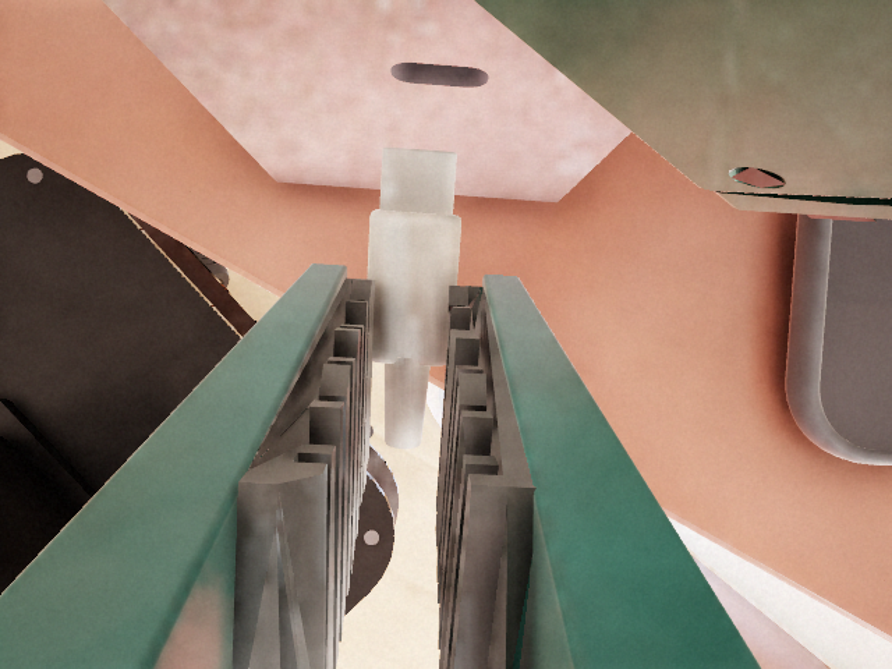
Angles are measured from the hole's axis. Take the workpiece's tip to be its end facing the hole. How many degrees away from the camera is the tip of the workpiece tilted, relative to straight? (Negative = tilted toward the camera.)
-12.1°

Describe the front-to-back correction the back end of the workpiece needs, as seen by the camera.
Leaning toward the camera

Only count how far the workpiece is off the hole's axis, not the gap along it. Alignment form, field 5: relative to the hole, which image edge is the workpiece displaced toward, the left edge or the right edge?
Left edge

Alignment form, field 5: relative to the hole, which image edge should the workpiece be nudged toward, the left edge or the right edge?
Right edge

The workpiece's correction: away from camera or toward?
Away from the camera.

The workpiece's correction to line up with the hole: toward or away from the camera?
Away
